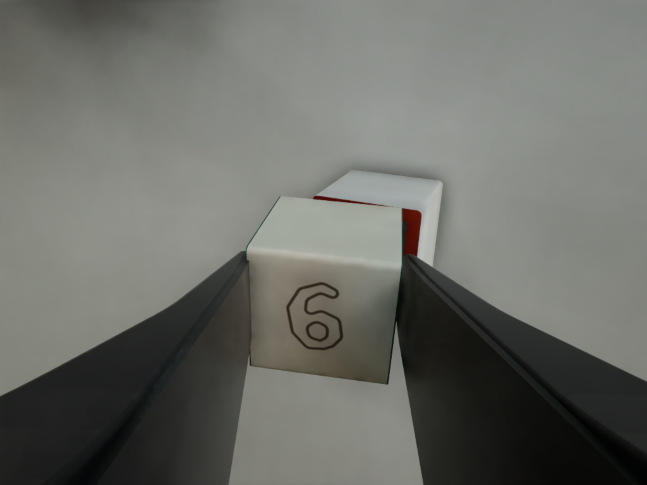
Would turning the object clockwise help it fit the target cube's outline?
No.
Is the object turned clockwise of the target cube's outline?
Yes.
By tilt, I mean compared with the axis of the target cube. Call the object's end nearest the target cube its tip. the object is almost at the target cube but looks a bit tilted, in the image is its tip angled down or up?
its tip is angled up.
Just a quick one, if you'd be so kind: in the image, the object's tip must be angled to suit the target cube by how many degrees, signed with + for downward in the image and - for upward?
+3.5°
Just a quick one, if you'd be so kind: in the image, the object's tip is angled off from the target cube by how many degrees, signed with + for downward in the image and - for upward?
-3.5°
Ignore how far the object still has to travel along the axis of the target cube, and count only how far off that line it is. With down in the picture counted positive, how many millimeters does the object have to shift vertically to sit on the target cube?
2.7 mm
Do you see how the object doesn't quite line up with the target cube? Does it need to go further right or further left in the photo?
It needs to go further right.
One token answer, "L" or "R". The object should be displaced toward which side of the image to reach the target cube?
R
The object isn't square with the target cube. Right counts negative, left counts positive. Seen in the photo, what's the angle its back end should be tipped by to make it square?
13.9°
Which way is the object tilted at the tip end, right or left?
Left
